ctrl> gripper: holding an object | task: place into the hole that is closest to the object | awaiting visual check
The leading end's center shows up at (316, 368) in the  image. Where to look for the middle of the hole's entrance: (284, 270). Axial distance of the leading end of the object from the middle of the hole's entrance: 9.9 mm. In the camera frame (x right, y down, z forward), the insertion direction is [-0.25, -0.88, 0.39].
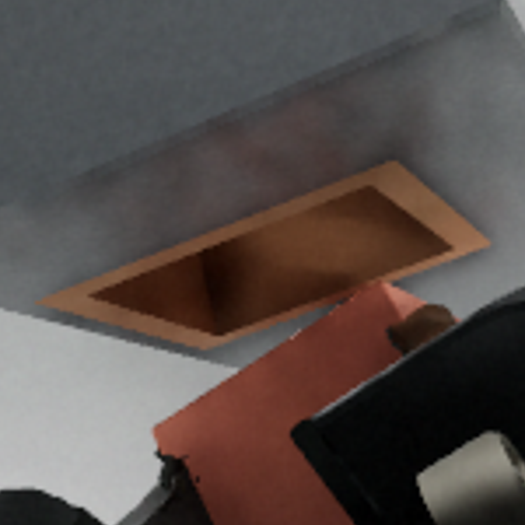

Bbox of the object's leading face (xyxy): [147, 277, 461, 441]
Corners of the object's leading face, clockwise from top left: (147, 428), (380, 277), (461, 317), (265, 441)
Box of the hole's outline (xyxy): [83, 183, 456, 336]
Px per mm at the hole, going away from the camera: 2.3
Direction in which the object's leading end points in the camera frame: [-0.44, -0.78, 0.45]
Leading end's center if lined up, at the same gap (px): (304, 346)
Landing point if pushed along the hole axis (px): (297, 298)
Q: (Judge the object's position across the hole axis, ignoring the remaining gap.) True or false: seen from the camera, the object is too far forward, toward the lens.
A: False
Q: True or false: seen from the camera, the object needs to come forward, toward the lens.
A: True
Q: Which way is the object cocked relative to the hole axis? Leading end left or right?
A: Left
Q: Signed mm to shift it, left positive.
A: 0.7 mm
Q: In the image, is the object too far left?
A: No
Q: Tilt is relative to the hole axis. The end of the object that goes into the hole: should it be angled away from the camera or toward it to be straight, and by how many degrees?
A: Toward the camera, 5°
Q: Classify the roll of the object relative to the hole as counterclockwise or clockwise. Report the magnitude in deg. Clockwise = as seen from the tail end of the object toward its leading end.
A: 2° counterclockwise
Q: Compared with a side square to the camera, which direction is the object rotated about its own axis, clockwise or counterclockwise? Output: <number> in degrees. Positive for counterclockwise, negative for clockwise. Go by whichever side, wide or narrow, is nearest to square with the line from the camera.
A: 17
